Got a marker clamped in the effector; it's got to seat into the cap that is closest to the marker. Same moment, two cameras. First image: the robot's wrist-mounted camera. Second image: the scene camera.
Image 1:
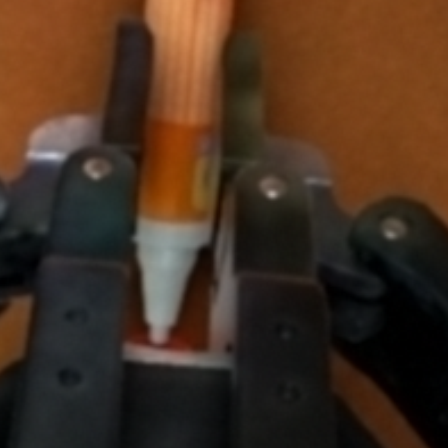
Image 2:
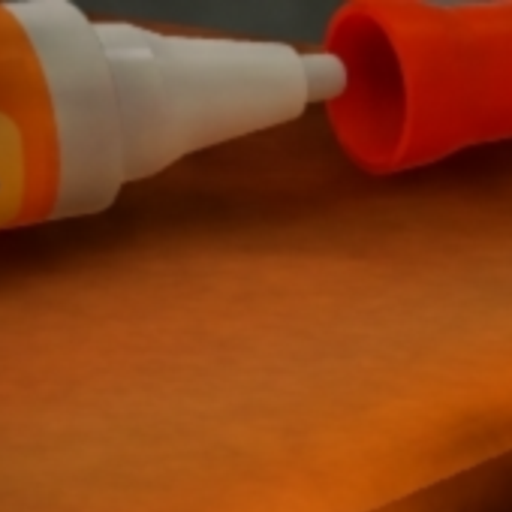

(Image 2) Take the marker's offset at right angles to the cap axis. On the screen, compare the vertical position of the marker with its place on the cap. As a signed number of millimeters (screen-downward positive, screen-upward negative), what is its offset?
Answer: -1.5 mm
